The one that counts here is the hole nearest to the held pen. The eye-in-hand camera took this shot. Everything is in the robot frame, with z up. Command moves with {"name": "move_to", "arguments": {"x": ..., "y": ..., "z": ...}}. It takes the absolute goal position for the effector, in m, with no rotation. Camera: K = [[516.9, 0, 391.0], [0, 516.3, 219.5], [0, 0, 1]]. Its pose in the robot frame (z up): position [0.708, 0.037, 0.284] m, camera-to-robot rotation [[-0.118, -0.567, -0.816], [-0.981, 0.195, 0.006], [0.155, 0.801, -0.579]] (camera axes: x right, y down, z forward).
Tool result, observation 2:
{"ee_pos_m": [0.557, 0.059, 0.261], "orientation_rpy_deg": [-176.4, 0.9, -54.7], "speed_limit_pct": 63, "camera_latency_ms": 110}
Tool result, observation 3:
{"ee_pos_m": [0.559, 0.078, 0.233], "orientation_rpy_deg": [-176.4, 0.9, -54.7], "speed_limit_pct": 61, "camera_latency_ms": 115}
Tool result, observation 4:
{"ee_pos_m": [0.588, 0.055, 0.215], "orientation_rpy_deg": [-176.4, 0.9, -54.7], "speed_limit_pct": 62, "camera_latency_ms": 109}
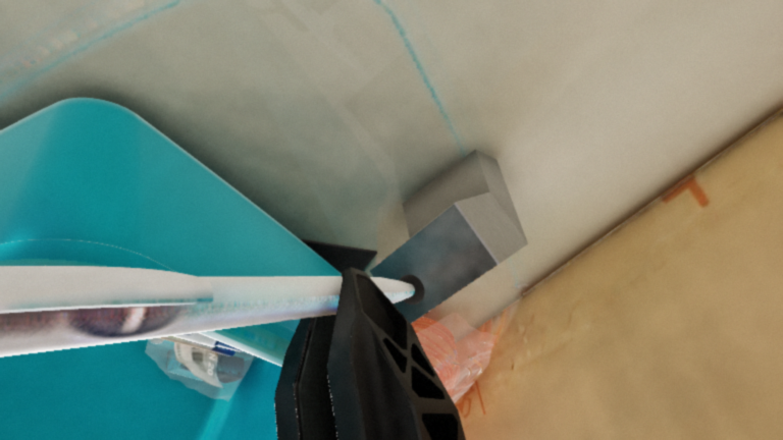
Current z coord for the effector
0.215
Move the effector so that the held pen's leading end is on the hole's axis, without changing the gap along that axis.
{"name": "move_to", "arguments": {"x": 0.587, "y": 0.057, "z": 0.215}}
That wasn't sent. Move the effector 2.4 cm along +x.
{"name": "move_to", "arguments": {"x": 0.612, "y": 0.055, "z": 0.215}}
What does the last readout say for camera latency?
109 ms
